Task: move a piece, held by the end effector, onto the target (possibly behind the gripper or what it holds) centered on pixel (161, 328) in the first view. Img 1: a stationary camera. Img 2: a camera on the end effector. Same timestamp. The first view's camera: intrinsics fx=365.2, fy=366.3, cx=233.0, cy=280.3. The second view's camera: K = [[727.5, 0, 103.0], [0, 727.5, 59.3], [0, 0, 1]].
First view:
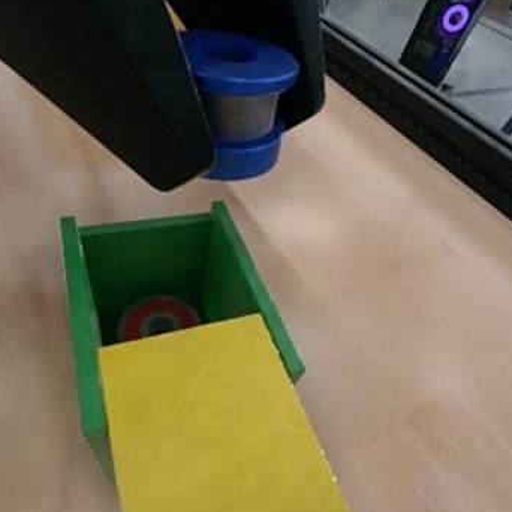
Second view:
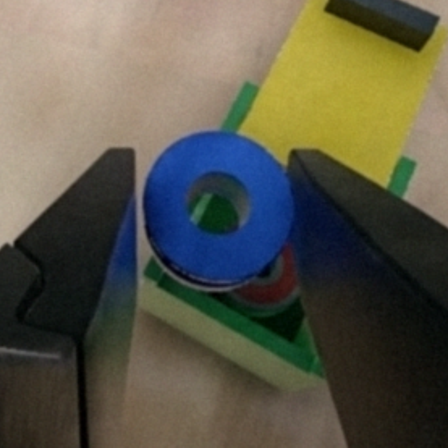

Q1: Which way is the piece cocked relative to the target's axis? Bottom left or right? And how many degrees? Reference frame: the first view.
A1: right, 2 deg

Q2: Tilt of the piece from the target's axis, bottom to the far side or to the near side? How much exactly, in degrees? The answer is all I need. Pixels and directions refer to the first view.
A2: near side, 4 deg

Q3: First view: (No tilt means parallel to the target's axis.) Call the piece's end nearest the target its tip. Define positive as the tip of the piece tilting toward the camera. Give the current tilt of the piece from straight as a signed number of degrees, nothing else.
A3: 4

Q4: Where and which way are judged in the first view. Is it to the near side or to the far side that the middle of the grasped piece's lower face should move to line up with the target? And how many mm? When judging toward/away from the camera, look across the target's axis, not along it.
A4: near side, 11.7 mm

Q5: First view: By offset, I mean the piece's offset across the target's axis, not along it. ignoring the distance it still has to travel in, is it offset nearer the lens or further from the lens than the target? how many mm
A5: further from the lens, 11.7 mm

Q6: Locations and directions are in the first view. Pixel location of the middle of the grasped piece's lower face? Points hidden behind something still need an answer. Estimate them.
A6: [218, 148]

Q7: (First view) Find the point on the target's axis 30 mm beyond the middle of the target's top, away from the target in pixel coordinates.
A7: [163, 233]

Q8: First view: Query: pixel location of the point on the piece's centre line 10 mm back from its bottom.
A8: [224, 83]

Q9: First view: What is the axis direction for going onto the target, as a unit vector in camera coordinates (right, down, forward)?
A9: [-0.16, 0.61, 0.77]

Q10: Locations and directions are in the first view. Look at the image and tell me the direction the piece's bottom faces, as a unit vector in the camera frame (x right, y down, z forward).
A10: [-0.12, 0.68, 0.73]

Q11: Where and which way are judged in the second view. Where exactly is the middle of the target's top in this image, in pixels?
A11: [260, 262]

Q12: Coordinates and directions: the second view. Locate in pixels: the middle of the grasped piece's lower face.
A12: [210, 221]

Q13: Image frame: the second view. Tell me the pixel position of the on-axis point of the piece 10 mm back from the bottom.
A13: [215, 208]

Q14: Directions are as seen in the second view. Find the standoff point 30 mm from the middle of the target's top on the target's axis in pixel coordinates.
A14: [290, 222]

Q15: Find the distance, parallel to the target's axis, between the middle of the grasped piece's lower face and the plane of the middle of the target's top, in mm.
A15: 39.1 mm

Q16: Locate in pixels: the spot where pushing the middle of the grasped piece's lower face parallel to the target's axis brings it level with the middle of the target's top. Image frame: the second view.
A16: [191, 273]

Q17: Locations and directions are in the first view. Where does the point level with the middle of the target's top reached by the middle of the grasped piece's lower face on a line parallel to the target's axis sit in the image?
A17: [197, 289]

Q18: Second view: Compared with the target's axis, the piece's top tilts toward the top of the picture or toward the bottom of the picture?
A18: down

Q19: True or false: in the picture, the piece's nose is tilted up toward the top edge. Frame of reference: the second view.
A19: True

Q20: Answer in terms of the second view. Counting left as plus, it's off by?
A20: 13.8 mm

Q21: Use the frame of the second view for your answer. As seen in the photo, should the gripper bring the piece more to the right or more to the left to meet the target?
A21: It should bring it more to the right.
